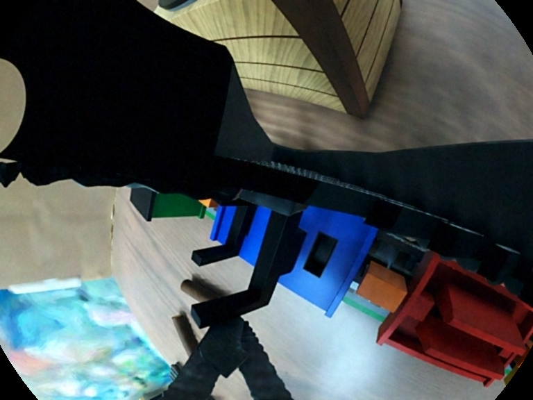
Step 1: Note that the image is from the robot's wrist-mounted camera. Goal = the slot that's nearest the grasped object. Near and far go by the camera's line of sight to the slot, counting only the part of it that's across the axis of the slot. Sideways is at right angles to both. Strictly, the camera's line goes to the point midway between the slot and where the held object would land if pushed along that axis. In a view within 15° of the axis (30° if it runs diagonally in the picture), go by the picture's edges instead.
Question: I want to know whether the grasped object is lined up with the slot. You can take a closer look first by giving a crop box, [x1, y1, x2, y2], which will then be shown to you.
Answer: [210, 120, 410, 320]
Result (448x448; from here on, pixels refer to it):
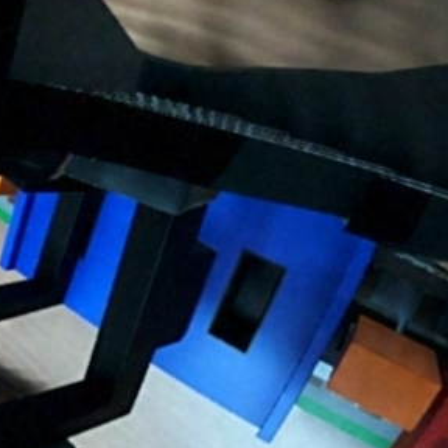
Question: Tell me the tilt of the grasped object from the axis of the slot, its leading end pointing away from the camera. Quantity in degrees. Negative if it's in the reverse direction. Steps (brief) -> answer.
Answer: Leading end at (190, 286)
30 mm back along its center line: (59, 314)
If it were straight, that would be at (97, 324)
The difference has a component of 33.5 px further from the camera
At about 5.31 px/mm, that's 33.5 / 5.31 = 6.3 mm
Its back end leans asin(6.3 / 30) = 12° that way, so its leading end points nearer to the camera
Final answer: -12
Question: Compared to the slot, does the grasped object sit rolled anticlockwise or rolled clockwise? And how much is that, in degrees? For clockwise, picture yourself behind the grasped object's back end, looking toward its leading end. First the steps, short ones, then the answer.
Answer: Across its leading end, its midline runs from (174, 326) to (207, 241)
Matched to the slot, that would run from (175, 327) to (206, 240)
So it's rolled about 0°
Final answer: 0 degrees
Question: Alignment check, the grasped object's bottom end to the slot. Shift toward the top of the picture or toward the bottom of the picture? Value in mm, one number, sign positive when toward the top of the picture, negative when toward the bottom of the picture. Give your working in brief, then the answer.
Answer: Leading end at (190, 286), slot at (245, 303)
Gap along the axis ≈ 23.7 mm
Pushed straight in, it lands at (232, 267)
Its miss has a component of 37.2 px toward the top of the picture
Scale that way ≈ 4.2 px/mm
Offset = 37.2 / 4.2 = 8.9 mm
Final answer: -8.9
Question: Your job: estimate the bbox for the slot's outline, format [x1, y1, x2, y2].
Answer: [210, 252, 282, 350]
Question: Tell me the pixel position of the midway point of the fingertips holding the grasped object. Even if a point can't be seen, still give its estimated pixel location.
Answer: (78, 320)
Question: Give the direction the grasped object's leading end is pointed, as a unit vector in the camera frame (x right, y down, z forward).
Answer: [0.73, 0.02, 0.68]
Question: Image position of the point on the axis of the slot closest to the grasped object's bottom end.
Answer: (206, 330)
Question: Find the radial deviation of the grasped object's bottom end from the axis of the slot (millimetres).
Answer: 9.0 mm
